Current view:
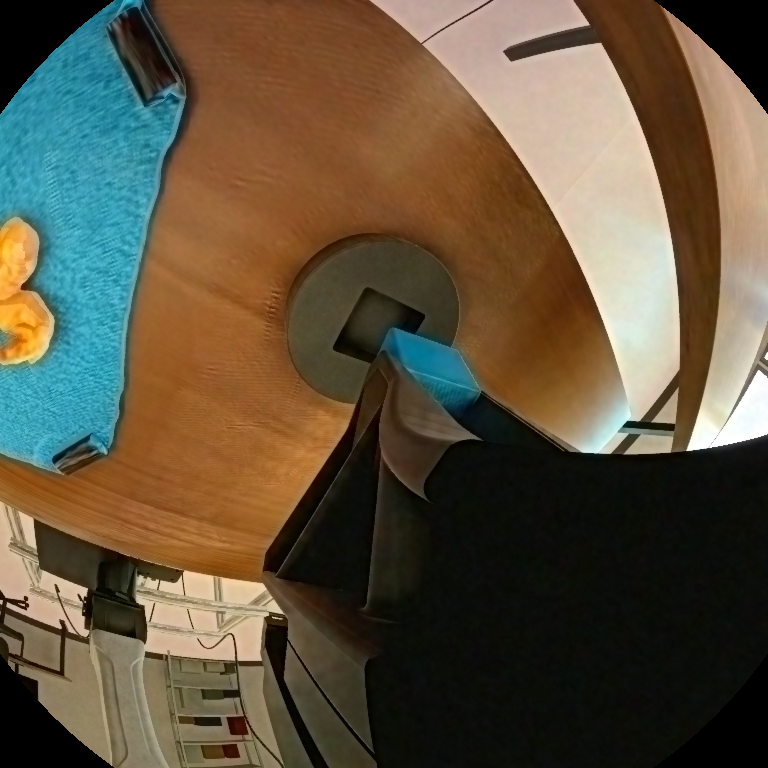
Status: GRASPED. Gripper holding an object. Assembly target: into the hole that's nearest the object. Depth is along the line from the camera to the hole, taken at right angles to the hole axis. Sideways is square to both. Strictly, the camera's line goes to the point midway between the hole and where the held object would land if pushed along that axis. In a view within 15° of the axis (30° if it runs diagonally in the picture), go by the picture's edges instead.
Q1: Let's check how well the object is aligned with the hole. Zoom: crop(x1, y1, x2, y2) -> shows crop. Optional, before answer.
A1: crop(270, 210, 500, 440)
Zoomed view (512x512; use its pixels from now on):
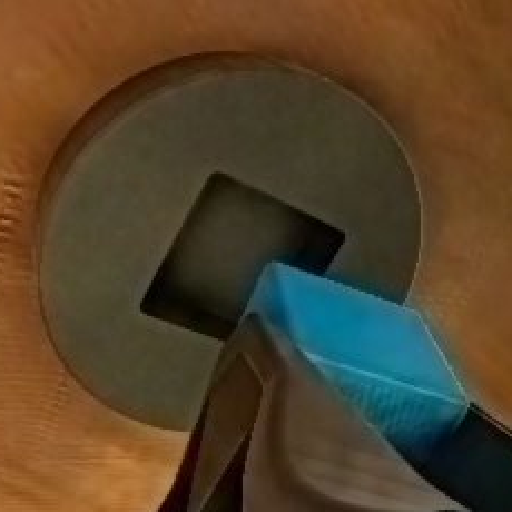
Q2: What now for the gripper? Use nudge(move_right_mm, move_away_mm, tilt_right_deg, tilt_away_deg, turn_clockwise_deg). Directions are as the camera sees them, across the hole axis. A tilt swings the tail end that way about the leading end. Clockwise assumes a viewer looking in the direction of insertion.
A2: nudge(-1.5, -4.0, 10, 8, 8)
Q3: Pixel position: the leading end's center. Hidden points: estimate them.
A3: (313, 351)
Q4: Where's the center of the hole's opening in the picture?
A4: (244, 270)
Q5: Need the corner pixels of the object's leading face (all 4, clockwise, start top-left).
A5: (267, 256), (421, 310), (350, 432), (206, 392)
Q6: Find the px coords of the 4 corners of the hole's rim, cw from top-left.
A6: (213, 168), (348, 234), (271, 358), (136, 311)
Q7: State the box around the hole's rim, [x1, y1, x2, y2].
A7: [136, 168, 348, 358]
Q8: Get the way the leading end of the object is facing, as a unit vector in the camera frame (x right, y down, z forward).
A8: [-0.10, -0.57, 0.82]
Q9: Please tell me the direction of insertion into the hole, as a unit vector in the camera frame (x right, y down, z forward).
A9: [-0.32, -0.56, 0.76]
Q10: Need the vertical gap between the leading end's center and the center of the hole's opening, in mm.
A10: 28.9 mm
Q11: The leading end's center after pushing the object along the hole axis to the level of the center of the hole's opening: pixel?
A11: (260, 279)
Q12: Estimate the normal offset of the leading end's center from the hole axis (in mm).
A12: 4.3 mm
